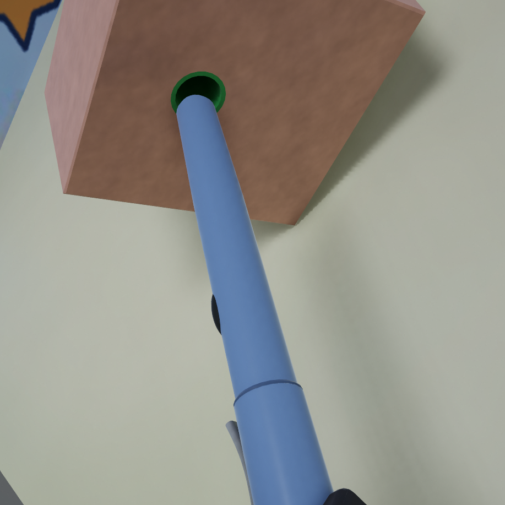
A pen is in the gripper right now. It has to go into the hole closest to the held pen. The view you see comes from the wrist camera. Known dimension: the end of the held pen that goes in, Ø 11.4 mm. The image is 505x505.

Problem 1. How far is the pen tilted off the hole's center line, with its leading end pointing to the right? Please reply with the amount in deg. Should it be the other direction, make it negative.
5
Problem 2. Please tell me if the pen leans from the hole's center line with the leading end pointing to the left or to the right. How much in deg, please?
5 degrees right
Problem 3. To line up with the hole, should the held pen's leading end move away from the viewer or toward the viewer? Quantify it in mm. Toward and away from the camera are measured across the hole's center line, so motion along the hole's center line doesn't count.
9 mm away
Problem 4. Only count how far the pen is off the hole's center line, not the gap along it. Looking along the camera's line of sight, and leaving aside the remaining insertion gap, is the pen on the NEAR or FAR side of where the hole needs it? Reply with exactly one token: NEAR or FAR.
NEAR
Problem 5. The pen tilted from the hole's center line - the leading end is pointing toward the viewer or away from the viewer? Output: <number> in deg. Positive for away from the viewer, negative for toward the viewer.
-1
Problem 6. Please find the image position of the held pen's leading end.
(194, 107)
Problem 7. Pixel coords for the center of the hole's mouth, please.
(198, 97)
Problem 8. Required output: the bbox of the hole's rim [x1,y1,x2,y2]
[175, 75, 221, 117]
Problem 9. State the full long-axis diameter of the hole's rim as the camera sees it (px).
47
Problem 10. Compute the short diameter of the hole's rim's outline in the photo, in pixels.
41
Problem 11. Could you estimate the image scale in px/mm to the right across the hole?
3.5
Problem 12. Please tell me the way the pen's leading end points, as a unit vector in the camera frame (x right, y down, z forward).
[-0.22, -0.82, 0.52]
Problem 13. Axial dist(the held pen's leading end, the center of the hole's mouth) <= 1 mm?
No
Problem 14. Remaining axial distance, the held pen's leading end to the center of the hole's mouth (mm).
16 mm
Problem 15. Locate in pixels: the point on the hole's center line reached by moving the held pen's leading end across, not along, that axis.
(212, 132)
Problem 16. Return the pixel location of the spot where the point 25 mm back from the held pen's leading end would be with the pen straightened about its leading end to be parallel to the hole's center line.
(219, 170)
